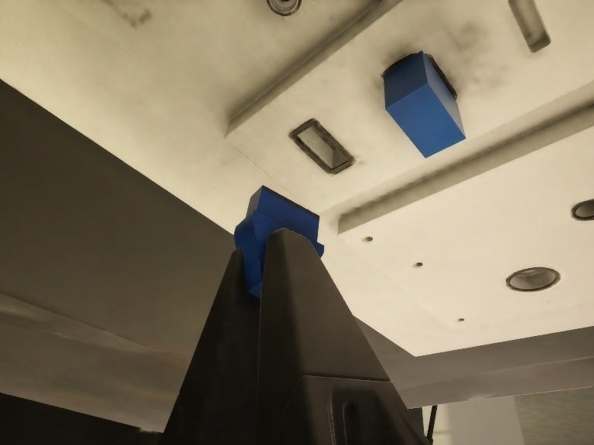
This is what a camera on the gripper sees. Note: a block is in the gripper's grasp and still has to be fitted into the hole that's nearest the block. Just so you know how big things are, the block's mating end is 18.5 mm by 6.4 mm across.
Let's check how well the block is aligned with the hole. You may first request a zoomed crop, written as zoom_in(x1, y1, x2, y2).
zoom_in(170, 50, 410, 290)
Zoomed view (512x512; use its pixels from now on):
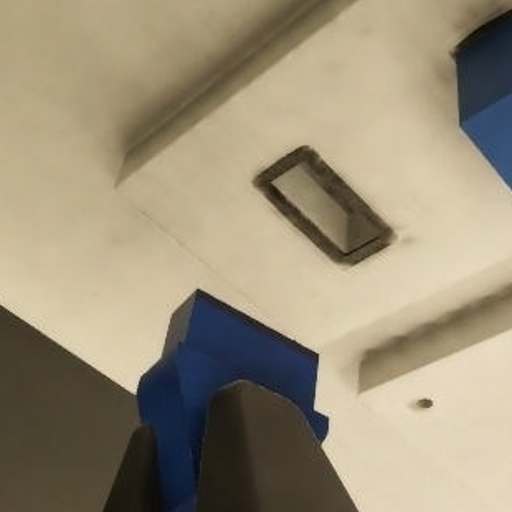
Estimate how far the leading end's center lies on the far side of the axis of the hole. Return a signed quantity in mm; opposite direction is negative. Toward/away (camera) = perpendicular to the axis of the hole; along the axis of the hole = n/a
-8
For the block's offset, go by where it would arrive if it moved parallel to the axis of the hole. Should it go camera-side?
No.
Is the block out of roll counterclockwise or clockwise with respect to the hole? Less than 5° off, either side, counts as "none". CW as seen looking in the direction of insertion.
Counterclockwise
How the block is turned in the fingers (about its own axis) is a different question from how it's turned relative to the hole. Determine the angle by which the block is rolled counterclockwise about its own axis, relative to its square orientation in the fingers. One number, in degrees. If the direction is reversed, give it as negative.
13
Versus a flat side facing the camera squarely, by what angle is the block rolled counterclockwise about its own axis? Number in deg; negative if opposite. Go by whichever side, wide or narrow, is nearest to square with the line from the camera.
-28
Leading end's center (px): (246, 334)
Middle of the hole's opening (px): (326, 211)
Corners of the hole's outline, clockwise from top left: (268, 183), (304, 159), (381, 237), (345, 257)
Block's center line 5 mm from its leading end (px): (241, 365)
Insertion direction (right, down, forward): [0.11, -0.77, 0.62]
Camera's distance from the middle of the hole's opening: 13.6 cm
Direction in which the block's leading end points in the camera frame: [0.11, -0.79, 0.61]
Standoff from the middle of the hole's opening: 35 mm
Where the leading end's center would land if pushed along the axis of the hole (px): (276, 162)
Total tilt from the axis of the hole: 1°
